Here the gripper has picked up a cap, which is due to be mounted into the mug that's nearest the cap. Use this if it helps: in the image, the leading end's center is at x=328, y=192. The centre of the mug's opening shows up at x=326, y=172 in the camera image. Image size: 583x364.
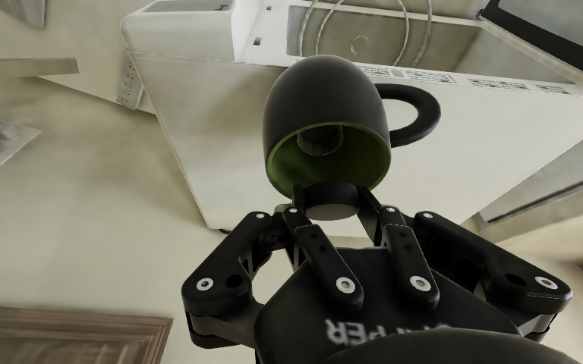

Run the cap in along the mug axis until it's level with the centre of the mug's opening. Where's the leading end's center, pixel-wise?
x=327, y=186

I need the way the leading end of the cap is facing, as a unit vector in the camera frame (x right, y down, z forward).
[0.00, -0.90, 0.44]

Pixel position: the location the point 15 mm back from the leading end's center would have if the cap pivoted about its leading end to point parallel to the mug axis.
x=329, y=208

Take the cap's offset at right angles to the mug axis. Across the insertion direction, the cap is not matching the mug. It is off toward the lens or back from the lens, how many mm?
Back from the lens, 17.2 mm.

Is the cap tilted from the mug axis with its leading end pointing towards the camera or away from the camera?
Towards

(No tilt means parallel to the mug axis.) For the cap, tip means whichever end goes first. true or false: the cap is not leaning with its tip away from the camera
true

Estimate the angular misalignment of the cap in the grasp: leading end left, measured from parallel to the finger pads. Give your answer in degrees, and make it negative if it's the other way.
0

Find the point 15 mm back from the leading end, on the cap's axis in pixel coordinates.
x=329, y=210

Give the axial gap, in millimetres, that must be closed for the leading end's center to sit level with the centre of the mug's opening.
5.7 mm
